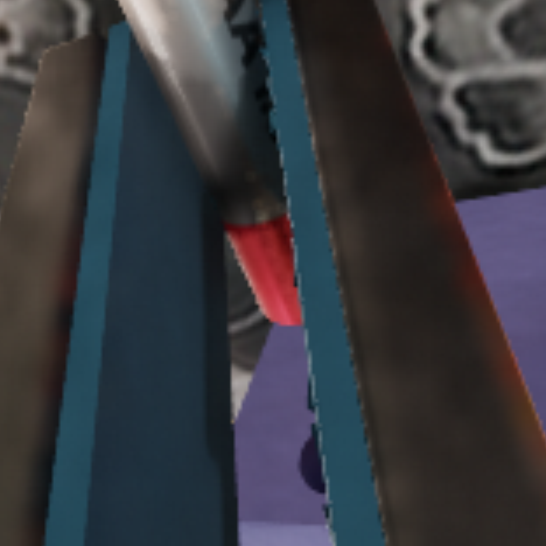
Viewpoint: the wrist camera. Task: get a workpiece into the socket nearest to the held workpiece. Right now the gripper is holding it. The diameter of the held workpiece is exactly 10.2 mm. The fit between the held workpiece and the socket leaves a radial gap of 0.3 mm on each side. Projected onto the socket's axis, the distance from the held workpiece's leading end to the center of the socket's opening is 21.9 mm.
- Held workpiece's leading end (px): (311, 300)
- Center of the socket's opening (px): (341, 453)
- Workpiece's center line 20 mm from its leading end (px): (244, 139)
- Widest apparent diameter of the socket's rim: 92 px
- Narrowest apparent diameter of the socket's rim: 72 px
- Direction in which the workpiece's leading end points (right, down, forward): [0.33, 0.81, 0.48]
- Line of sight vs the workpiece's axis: 52°
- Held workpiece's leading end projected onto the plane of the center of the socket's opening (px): (378, 435)

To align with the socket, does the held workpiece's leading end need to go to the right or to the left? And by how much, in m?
0.0049 m left

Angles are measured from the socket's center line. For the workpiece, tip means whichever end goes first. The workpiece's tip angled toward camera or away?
away

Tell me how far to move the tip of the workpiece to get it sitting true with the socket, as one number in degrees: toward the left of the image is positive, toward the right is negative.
-3°

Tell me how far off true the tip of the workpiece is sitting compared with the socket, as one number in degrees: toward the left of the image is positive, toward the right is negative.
3°
